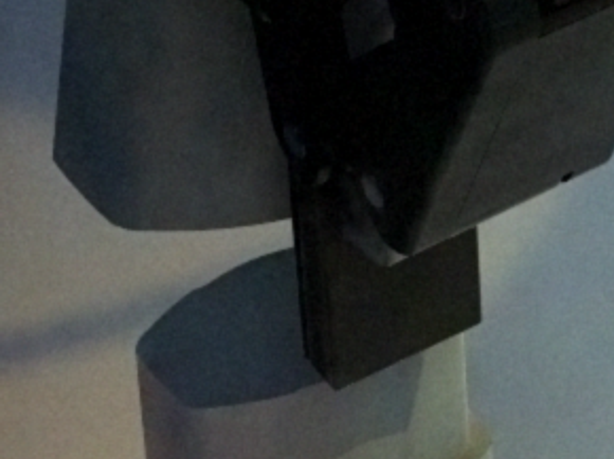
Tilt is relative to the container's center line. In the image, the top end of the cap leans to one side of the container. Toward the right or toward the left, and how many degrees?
Toward the right, 8°
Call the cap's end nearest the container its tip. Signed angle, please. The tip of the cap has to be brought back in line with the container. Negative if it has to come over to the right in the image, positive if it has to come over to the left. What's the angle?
-8°
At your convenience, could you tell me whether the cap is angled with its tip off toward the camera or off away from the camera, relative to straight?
Toward
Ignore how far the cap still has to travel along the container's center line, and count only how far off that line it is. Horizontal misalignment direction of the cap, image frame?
left
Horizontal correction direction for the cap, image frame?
right
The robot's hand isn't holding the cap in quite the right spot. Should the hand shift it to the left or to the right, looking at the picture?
It should shift it to the right.
